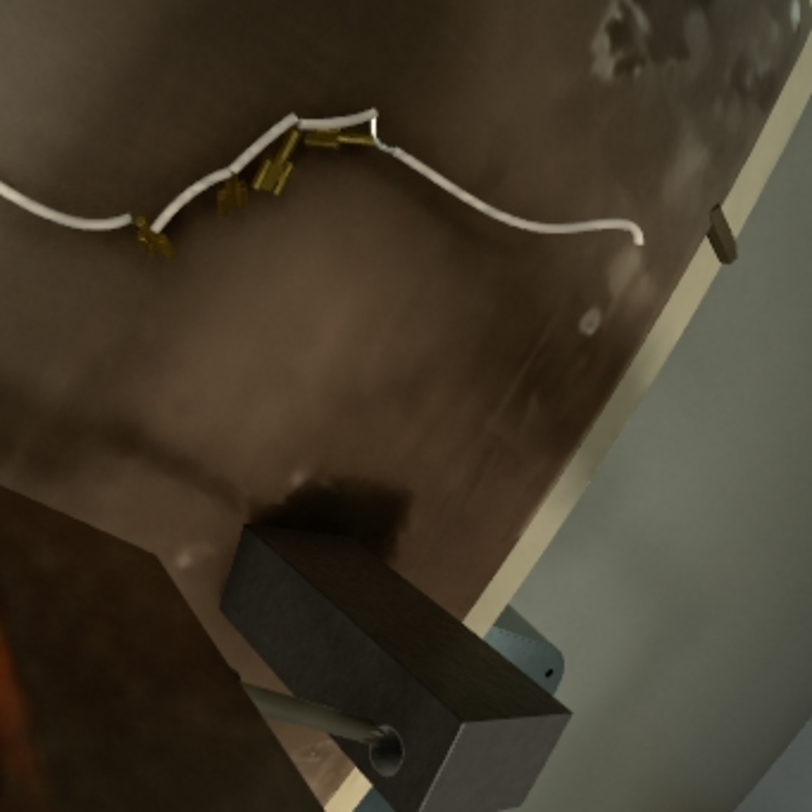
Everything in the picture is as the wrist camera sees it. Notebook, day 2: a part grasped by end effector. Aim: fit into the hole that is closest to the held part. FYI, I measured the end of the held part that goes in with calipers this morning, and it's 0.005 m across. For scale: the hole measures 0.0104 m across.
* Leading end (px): (382, 735)
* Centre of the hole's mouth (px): (386, 750)
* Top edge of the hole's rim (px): (384, 727)
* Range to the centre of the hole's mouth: 16.9 cm
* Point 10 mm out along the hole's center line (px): (351, 754)
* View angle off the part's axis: 36°
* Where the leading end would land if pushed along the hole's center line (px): (396, 734)

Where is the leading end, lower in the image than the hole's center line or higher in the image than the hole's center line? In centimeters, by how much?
Higher, 0.34 cm

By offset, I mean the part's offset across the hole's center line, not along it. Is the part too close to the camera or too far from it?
Too close

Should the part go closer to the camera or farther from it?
Farther

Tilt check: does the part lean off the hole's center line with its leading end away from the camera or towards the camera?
Away

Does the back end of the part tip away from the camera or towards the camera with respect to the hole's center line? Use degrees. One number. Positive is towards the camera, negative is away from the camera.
14

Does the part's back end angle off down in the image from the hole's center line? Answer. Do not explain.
No

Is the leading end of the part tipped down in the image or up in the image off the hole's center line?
Down
